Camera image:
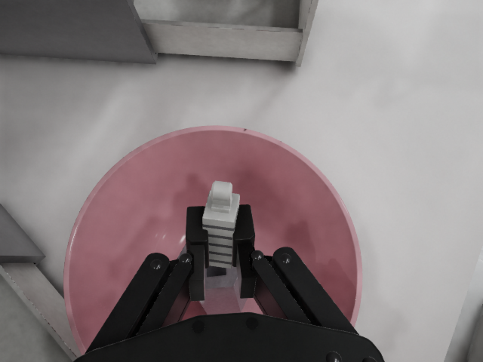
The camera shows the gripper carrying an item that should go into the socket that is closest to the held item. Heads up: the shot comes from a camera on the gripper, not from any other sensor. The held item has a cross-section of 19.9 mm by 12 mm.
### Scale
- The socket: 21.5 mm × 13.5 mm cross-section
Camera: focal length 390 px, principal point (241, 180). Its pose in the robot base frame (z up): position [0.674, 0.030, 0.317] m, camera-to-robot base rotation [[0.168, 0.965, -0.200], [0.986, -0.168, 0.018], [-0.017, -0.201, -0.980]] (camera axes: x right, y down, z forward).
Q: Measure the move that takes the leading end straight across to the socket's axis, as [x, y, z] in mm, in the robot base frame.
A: [-11.5, -7.7, -4.8]

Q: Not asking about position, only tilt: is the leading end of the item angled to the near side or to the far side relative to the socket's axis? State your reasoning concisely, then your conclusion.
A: Leading end at (221, 247)
30 mm back along its center line: (221, 201)
If it were straight, that would be at (211, 212)
The difference has a component of 8.1 px to the far side
At about 2.31 px/mm, that's 8.1 / 2.31 = 3.5 mm
Its tail end leans asin(3.5 / 30) = 7° that way, so its leading end points to the near side
=> Near side

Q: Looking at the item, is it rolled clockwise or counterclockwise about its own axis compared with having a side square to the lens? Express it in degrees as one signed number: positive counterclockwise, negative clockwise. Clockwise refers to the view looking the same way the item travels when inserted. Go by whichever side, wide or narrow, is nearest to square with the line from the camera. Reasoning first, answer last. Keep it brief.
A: Across its leading end, its midline runs from (207, 245) to (235, 248)
Square to the camera, that would run from (207, 247) to (235, 247)
So it's rolled about 9° clockwise
=> -9

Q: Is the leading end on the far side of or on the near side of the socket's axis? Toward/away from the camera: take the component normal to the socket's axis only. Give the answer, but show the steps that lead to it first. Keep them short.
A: Leading end at (221, 247), socket at (212, 256)
Gap along the axis ≈ 36.2 mm
Pushed straight in, it lands at (230, 276)
Its miss has a component of 24.7 px to the near side
Scale that way ≈ 1.82 px/mm
Offset = 24.7 / 1.82 = 13.6 mm
=> Near side

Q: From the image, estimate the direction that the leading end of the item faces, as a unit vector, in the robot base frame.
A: [0.51, -0.14, -0.85]

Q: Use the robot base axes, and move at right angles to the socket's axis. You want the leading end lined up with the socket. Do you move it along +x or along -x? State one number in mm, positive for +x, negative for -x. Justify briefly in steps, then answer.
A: Move right ≈ -5.4 mm, along [-0.16, 0.98, -0.07]
Move to the far side ≈ 13.6 mm, along [-0.91, -0.18, -0.38]
x: -5.4 × -0.16 + 13.6 × -0.91 = -11.5 mm
=> -11.5

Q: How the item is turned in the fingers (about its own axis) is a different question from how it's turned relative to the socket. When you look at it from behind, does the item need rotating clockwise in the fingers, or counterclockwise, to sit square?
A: counterclockwise

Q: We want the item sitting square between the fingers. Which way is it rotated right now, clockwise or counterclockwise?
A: Right now it's rotated clockwise, by 13°.

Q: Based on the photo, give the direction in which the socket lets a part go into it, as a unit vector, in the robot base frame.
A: [0.39, 0.00, -0.92]

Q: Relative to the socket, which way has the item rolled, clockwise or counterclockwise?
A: Clockwise

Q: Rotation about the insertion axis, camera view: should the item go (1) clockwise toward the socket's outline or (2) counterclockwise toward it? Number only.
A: 2
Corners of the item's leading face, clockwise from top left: (211, 226), (238, 230), (231, 269), (202, 265)
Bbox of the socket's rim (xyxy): [199, 236, 226, 277]
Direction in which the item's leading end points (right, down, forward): [-0.04, 0.69, 0.73]
